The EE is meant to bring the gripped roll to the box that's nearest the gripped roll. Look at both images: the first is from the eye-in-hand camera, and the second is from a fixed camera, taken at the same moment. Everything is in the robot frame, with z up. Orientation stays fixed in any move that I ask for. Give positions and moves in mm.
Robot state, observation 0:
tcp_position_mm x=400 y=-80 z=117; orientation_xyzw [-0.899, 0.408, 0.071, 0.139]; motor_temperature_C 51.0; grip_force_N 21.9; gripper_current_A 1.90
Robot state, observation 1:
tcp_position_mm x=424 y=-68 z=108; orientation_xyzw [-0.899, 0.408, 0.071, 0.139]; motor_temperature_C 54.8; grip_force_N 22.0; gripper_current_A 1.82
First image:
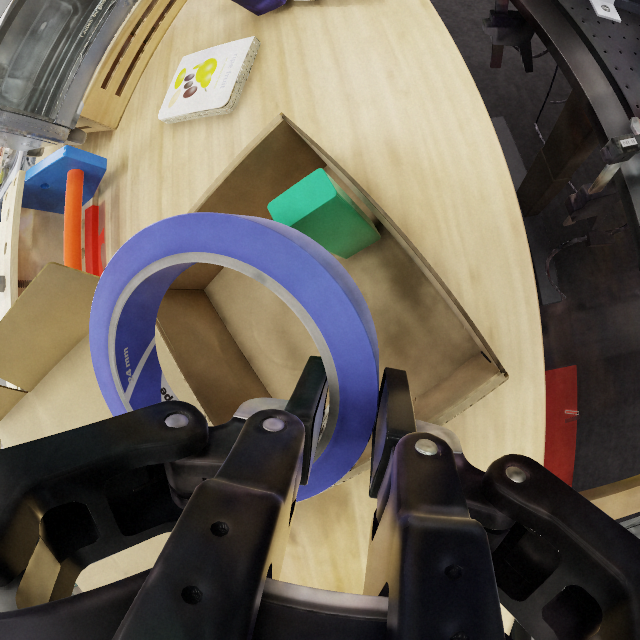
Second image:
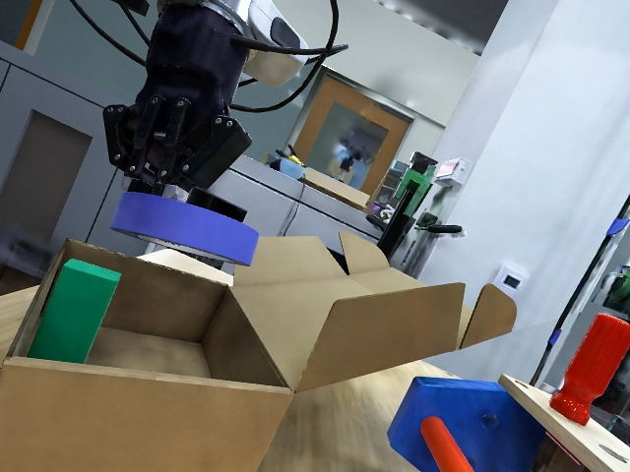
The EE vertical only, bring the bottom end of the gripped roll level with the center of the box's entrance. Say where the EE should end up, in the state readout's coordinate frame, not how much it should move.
x=424 y=-68 z=67
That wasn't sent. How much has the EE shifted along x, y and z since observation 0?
x=24 y=12 z=-9
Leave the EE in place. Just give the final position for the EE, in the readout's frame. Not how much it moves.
x=424 y=-68 z=108
